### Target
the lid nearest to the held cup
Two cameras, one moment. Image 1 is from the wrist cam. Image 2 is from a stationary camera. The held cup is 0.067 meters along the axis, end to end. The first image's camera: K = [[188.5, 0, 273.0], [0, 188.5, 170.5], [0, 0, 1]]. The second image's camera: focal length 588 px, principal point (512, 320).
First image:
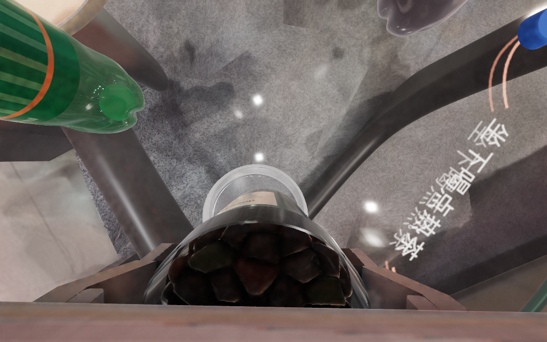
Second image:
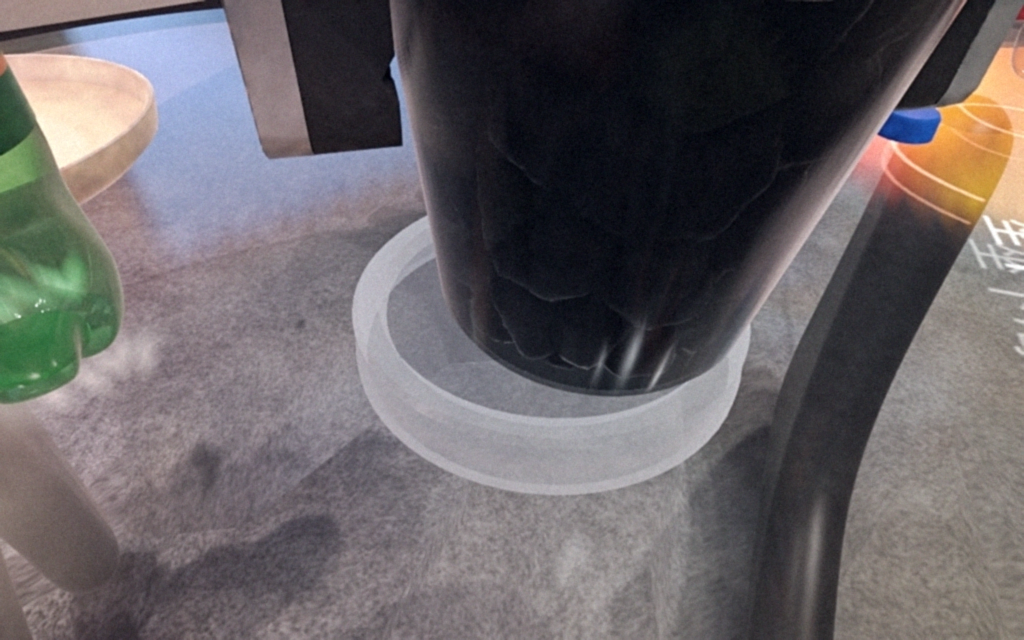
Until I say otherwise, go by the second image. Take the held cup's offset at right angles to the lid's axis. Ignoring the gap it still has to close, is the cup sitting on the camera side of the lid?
Yes
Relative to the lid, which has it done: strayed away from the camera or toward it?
toward
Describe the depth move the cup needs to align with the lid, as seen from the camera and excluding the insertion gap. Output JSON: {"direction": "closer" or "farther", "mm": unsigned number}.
{"direction": "farther", "mm": 2}
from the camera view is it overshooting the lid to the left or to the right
to the right
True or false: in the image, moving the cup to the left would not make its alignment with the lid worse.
True
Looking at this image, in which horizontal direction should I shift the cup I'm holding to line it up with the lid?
To the left.
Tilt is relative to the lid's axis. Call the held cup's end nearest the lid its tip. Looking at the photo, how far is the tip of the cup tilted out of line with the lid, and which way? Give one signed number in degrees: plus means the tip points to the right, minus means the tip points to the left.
-3°
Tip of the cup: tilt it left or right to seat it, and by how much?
Right by 3°
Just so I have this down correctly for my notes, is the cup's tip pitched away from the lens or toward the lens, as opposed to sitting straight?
Away
